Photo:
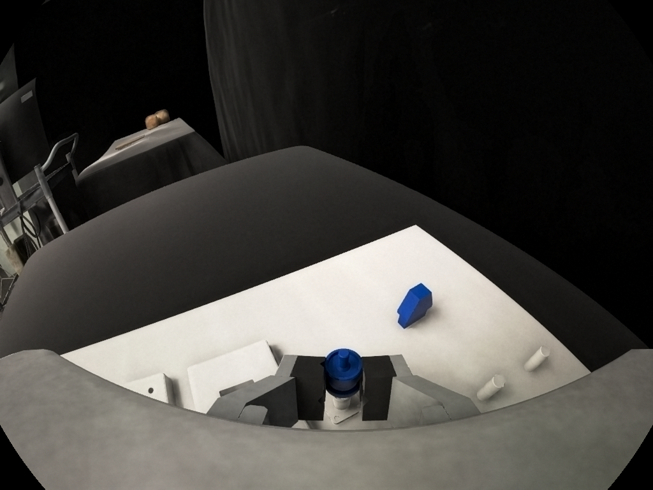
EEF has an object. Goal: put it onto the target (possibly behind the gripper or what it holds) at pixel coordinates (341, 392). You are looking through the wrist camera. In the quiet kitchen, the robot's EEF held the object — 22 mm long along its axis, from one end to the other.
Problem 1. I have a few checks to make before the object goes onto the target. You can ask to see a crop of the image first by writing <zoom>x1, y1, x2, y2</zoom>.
<zoom>280, 330, 390, 440</zoom>
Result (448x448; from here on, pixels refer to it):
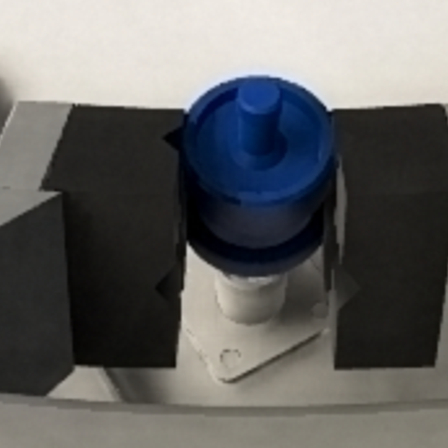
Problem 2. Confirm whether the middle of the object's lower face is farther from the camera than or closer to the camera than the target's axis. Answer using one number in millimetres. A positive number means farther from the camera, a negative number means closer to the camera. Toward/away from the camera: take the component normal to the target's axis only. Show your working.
Lower end at [254, 212], target at [251, 255]
Gap along the axis ≈ 17.9 mm
Pushed straight on, it lands at [253, 269]
Its miss has a component of 14.3 px closer to the camera
Scale that way ≈ 8.25 px/mm
Offset = 14.3 / 8.25 = 1.7 mm
So: -1.7
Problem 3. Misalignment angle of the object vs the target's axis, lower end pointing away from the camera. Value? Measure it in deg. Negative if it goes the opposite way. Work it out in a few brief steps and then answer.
If it were straight, the object would be seen about 22° from end-on
It's seen about 26° from end-on
Its back end leans 26 - 22 = 4° farther from the camera, so its lower end points closer to the camera
So: -4
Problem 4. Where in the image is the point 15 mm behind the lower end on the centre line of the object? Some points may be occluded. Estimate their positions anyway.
[258, 134]
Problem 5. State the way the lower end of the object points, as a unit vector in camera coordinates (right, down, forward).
[0.03, 0.84, 0.55]
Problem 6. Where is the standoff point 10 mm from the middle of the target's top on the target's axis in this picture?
[252, 224]
